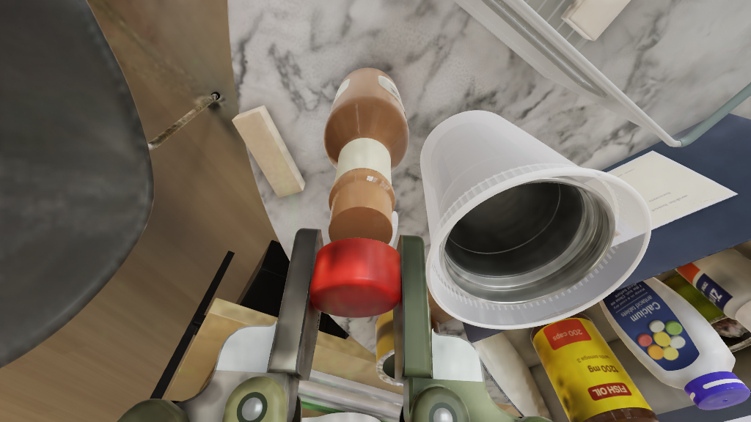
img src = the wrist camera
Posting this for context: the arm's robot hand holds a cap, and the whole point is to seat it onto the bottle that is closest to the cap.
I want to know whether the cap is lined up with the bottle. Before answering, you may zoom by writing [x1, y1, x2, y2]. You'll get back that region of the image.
[260, 140, 460, 340]
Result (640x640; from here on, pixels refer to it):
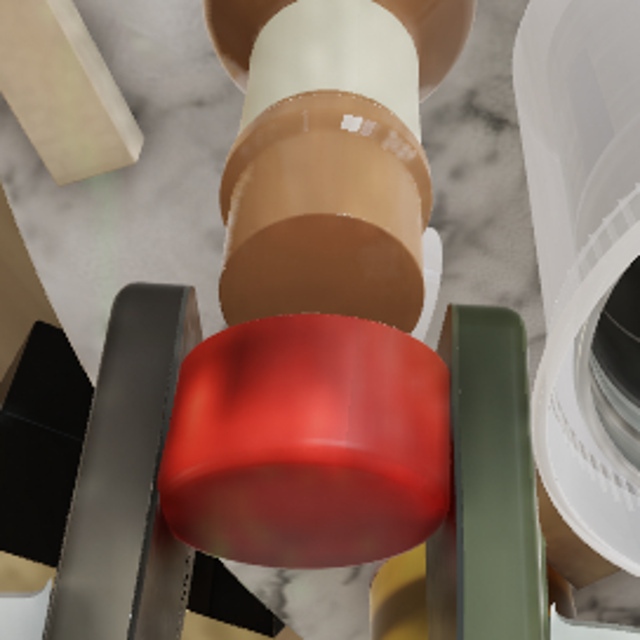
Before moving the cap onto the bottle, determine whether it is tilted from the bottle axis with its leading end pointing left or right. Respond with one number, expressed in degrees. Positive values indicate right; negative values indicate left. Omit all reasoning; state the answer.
1
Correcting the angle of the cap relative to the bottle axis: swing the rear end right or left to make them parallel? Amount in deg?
1° right
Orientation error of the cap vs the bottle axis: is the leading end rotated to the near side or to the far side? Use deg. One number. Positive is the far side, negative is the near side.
-18
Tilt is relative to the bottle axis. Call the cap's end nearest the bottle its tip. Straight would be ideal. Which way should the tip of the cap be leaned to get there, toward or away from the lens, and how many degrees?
Away from the lens, 18°
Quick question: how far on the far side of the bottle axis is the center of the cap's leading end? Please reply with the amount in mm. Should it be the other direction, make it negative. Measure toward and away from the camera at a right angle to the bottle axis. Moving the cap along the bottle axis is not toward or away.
-5.7
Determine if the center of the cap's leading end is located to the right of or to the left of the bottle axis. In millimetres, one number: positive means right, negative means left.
-0.6
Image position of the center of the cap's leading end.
[314, 388]
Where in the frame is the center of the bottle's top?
[322, 299]
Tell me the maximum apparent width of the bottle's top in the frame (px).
208
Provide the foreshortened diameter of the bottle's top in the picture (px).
162
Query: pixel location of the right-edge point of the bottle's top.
[427, 301]
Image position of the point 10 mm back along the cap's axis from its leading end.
[309, 496]
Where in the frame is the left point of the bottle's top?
[216, 297]
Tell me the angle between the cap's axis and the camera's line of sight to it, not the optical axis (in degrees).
62
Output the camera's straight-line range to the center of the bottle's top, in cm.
10.9 cm
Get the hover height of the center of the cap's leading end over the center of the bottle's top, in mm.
19.8
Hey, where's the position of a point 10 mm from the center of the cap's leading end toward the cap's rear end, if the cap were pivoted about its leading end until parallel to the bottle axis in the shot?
[312, 475]
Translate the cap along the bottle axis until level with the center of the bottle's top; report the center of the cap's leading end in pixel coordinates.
[317, 257]
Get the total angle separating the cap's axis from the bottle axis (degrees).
18
